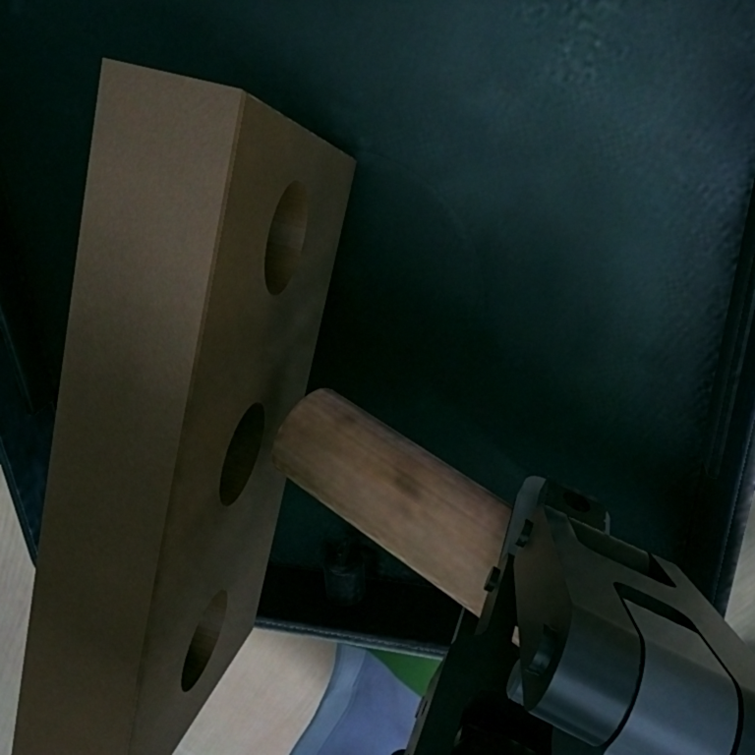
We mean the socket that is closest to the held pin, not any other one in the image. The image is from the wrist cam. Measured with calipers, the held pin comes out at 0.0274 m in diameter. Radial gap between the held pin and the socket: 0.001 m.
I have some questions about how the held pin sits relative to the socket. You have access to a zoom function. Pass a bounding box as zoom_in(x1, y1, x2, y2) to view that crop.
zoom_in(110, 230, 530, 650)
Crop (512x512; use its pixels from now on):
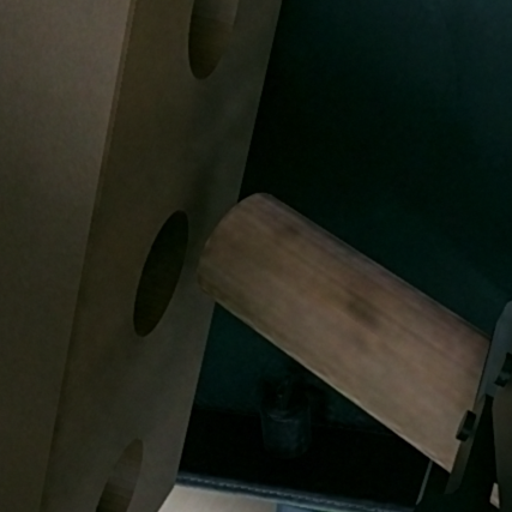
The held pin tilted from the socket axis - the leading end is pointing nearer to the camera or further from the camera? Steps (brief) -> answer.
If it were straight, the held pin would be seen about 78° from end-on
It's seen about 66° from end-on
Its tail end leans 78 - 66 = 12° nearer to the camera, so its leading end points further from the camera
Answer: Further
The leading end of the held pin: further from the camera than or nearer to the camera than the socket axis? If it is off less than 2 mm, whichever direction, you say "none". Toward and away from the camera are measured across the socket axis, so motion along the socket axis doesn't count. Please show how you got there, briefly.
Leading end at (234, 241), socket at (162, 273)
Gap along the axis ≈ 11.6 mm
Pushed straight in, it lands at (188, 227)
Its miss has a component of 10.8 px further from the camera
Scale that way ≈ 1.2 px/mm
Offset = 10.8 / 1.2 = 9.0 mm
Answer: Further
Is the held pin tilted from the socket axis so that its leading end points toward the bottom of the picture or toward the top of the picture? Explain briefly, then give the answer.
Leading end at (234, 241)
50 mm back along its center line: (411, 362)
If it were straight, that would be at (441, 301)
The difference has a component of 66.6 px toward the bottom of the picture
At about 4.59 px/mm, that's 66.6 / 4.59 = 14.5 mm
Its tail end leans asin(14.5 / 50) = 17° that way, so its leading end points toward the top of the picture
Answer: Up
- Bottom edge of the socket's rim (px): (142, 337)
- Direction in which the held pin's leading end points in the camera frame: [-0.79, -0.49, 0.36]
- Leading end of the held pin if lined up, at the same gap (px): (211, 287)
